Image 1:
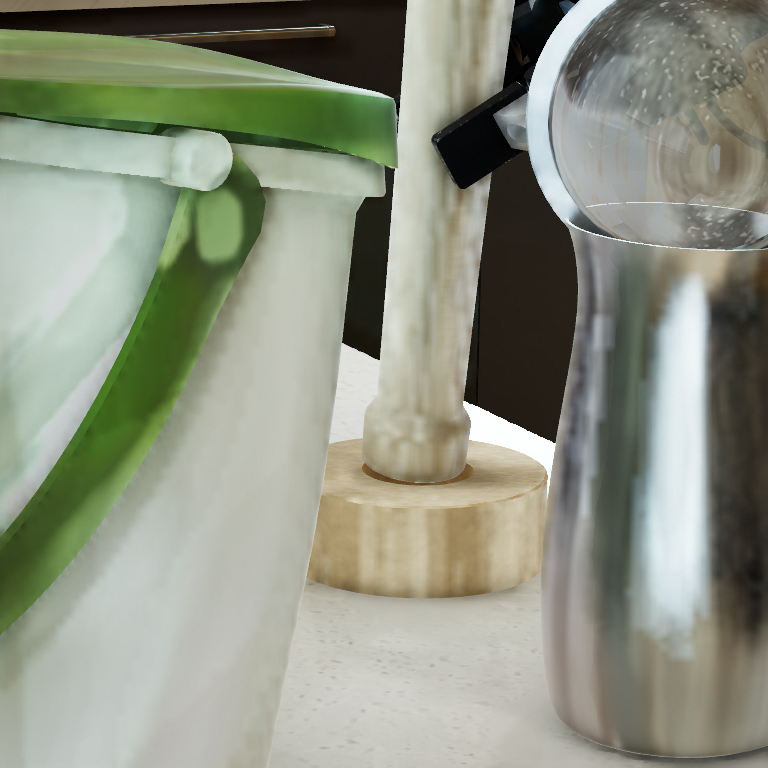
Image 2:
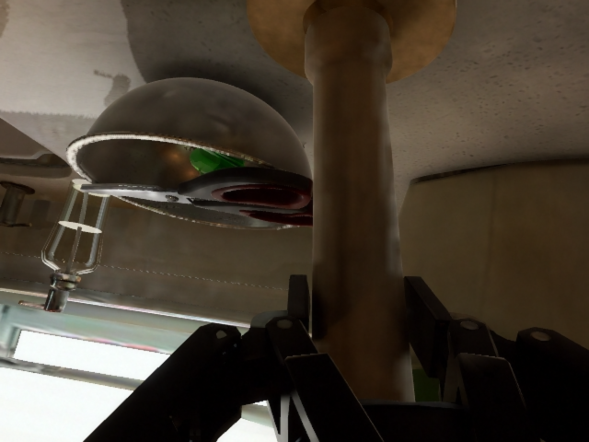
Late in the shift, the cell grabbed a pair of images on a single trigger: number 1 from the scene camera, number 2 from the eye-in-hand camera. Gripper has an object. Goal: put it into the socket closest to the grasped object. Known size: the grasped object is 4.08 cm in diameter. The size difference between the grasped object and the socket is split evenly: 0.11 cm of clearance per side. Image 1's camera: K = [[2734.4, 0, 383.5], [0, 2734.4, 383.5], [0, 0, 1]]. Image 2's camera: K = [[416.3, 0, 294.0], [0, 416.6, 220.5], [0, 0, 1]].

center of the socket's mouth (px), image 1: (417, 469)
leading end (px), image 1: (413, 462)
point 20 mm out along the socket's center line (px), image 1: (418, 417)
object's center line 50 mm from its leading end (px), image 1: (426, 338)
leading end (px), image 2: (346, 35)
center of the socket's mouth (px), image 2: (347, 27)
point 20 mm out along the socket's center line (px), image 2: (342, 63)
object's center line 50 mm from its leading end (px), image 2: (350, 128)
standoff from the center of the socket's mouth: 2.8 mm
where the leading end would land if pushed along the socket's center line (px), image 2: (347, 31)
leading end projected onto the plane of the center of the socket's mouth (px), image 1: (412, 470)
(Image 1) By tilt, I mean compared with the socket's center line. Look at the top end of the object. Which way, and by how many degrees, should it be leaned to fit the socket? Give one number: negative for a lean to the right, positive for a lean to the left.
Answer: +4.3°
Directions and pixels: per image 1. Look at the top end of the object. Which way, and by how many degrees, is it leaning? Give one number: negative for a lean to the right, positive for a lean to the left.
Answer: -4.3°
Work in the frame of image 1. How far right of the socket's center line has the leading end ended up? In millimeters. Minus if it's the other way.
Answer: -1.8
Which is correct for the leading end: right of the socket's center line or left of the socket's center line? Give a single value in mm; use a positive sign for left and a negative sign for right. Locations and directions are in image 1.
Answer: 1.8
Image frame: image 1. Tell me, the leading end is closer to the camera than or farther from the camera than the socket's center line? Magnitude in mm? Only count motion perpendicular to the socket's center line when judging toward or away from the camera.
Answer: closer, 1.1 mm
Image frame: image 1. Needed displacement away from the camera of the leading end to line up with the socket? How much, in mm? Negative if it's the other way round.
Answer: 1.1
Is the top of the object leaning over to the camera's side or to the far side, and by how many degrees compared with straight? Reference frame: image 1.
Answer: To the camera's side, 7.2 degrees.
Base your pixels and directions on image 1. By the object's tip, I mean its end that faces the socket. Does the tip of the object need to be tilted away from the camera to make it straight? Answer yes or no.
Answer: no
